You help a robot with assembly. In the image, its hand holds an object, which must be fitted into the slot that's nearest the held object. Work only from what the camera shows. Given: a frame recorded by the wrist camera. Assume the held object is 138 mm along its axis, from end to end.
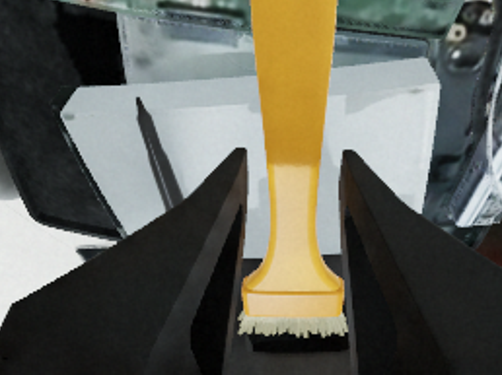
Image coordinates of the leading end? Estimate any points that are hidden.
[293, 329]
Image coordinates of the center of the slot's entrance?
[301, 339]
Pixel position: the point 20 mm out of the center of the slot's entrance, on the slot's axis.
[296, 318]
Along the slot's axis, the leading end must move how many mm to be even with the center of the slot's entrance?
6.6 mm
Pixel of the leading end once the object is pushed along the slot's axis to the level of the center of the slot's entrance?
[294, 335]
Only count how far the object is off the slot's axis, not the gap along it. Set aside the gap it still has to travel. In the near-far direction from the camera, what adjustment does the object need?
Move it nearer the camera.
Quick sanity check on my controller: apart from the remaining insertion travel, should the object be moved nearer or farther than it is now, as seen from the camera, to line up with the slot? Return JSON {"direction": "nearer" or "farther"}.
{"direction": "nearer"}
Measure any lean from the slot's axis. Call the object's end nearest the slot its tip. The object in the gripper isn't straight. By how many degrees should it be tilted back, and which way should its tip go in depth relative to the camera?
11°, tip away from the camera
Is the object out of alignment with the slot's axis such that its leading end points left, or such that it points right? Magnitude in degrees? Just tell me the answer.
left, 8°
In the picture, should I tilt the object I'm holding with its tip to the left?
No
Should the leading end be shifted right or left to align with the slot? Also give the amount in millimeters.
right, 1.9 mm
